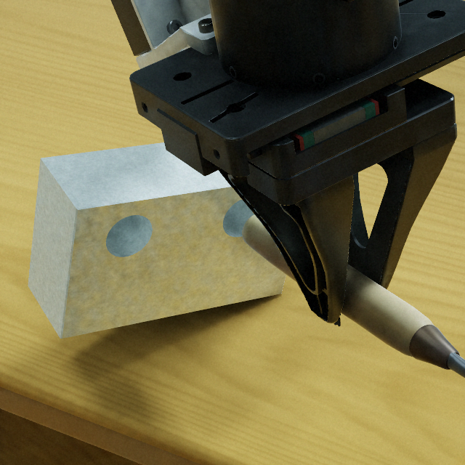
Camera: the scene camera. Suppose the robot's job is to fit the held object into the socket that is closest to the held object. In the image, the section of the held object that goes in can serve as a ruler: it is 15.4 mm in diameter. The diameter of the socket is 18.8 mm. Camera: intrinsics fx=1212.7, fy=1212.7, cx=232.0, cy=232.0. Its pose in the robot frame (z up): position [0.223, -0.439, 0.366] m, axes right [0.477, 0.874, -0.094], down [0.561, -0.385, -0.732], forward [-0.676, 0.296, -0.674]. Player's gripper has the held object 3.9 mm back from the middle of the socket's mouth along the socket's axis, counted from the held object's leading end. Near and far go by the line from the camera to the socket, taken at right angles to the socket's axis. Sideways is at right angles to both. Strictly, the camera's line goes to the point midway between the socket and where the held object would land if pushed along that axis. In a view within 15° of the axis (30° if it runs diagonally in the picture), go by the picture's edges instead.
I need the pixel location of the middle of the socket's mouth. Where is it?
x=244, y=217

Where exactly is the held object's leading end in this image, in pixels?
x=253, y=227

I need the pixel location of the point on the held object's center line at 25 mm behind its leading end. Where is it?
x=290, y=252

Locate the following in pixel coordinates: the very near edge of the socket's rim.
x=233, y=204

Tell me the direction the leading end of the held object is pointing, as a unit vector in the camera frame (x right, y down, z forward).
[-0.54, -0.38, 0.75]

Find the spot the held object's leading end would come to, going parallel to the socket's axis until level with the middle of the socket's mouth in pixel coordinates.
x=248, y=222

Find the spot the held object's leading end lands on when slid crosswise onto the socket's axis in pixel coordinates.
x=249, y=222

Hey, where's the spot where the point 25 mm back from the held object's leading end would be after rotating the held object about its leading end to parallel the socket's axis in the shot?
x=286, y=264

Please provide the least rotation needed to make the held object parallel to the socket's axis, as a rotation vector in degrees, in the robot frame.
[0, 10, -6]

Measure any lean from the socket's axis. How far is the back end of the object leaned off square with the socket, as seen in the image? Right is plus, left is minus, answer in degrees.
10°

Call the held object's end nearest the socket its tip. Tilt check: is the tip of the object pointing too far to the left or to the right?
left

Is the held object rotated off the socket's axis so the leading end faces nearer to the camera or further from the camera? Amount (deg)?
Further, 7°

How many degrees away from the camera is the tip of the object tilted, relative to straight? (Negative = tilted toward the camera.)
7°

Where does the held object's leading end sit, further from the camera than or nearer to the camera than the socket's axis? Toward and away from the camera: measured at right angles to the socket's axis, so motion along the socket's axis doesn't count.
Further

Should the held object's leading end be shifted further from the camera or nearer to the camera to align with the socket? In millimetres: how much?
Nearer, 3.9 mm

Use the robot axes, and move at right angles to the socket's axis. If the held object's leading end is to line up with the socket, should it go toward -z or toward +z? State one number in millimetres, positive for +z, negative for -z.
3.5

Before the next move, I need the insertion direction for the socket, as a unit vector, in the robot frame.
[-1.00, 0.00, 0.00]
